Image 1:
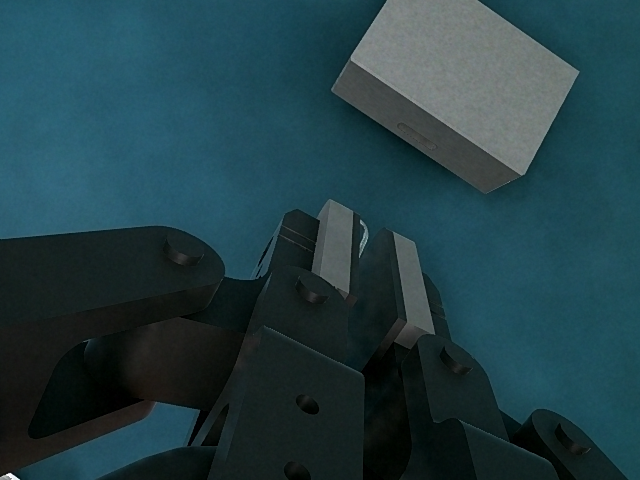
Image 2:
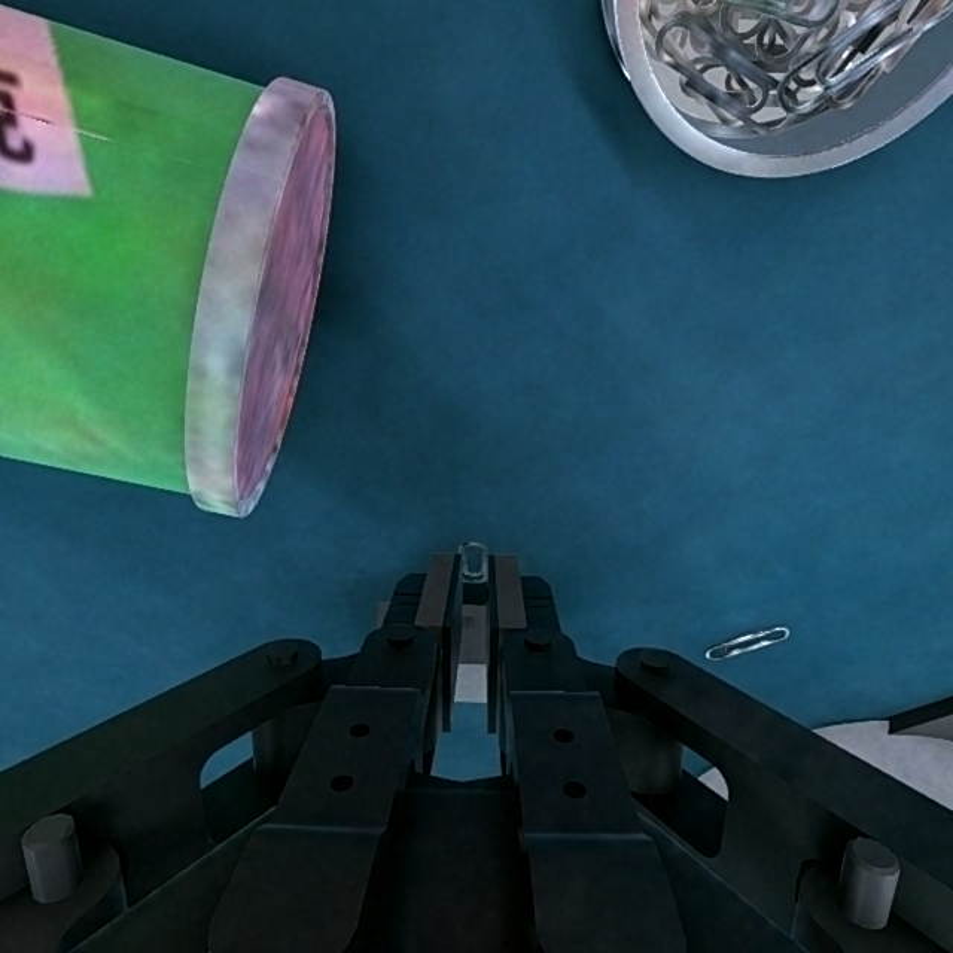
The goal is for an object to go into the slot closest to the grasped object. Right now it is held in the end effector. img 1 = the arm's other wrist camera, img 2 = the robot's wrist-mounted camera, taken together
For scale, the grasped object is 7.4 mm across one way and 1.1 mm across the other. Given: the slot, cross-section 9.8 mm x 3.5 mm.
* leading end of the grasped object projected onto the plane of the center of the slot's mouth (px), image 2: [462, 622]
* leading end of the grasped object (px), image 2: [472, 581]
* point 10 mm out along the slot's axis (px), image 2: [459, 605]

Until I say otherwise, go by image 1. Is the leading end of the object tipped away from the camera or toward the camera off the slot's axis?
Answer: away

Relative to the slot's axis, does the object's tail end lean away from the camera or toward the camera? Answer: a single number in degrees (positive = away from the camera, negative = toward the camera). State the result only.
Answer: -10
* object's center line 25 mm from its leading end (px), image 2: [475, 547]
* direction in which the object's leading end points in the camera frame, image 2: [-0.04, 0.44, 0.90]
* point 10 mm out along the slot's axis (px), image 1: [396, 171]
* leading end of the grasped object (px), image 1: [358, 218]
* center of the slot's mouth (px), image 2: [456, 621]
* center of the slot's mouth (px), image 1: [417, 136]
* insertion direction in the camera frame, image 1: [0.50, -0.83, 0.25]

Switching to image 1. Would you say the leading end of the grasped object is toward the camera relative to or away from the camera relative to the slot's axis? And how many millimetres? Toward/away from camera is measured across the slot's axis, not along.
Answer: toward, 0.5 mm
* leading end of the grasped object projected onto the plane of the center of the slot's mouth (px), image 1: [410, 131]

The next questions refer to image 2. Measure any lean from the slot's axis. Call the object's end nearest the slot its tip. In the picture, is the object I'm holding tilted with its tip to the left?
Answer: No
